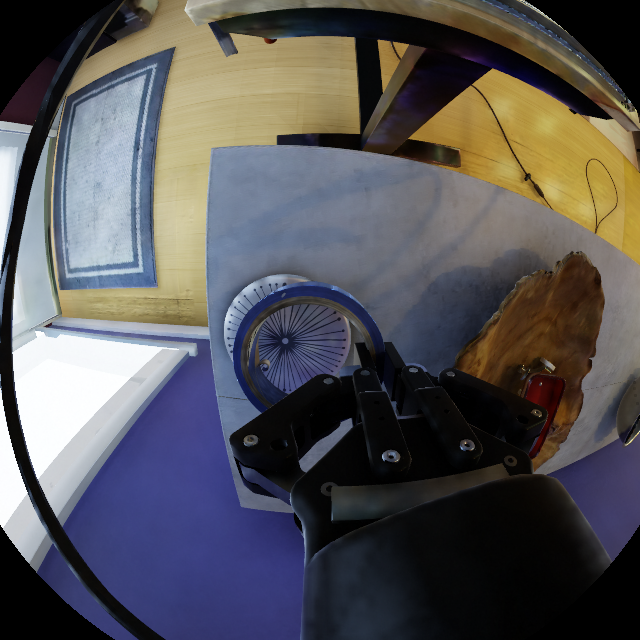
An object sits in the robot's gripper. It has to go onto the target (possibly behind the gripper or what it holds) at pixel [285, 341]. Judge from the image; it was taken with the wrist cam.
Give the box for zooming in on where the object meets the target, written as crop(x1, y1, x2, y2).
crop(130, 160, 470, 500)
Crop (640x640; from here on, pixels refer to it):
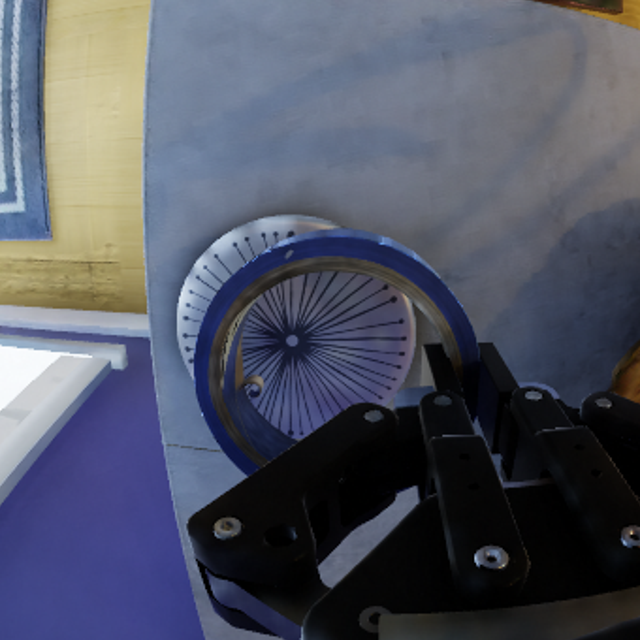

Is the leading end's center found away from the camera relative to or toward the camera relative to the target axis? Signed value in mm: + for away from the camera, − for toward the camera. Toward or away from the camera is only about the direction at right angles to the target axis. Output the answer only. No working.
-9.2

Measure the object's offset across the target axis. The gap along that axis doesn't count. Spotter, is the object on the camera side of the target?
Yes

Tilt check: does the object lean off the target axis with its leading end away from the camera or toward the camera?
Away
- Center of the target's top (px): [292, 340]
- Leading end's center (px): [338, 360]
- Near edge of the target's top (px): [311, 220]
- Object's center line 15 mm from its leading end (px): [336, 376]
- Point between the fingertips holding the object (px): [456, 368]
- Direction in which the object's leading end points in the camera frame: [0.00, -0.24, 0.97]
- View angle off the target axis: 26°
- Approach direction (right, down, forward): [-0.01, -0.35, 0.94]
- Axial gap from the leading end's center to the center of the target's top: 28.8 mm
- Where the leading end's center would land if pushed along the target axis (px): [340, 328]
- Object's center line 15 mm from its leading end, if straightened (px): [337, 380]
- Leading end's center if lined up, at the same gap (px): [284, 373]
